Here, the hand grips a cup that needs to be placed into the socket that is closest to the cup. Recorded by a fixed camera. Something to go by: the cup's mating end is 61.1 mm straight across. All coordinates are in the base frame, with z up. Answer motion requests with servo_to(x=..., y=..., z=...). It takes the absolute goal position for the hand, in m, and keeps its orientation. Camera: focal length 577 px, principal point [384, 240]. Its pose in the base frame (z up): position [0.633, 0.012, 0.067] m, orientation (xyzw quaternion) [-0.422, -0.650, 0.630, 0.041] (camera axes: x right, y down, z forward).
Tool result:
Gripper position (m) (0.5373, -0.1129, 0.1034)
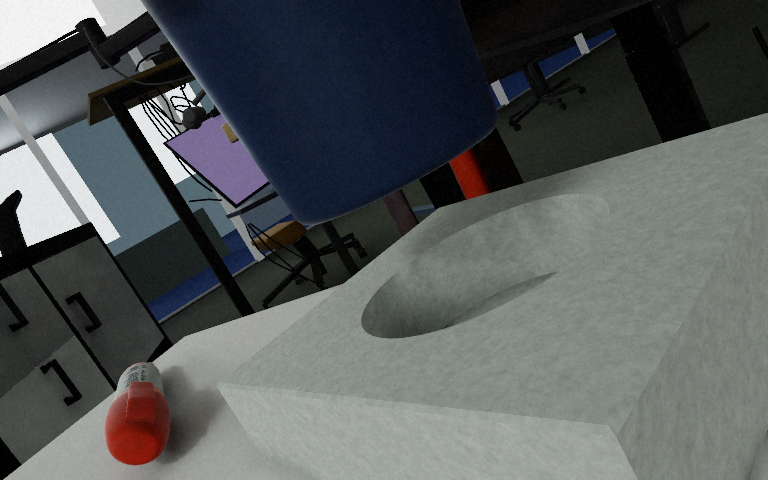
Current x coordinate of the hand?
0.5373 m

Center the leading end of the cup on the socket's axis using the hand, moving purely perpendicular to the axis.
servo_to(x=0.5440, y=-0.0954, z=0.1034)

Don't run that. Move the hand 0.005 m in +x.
servo_to(x=0.5423, y=-0.1129, z=0.1034)
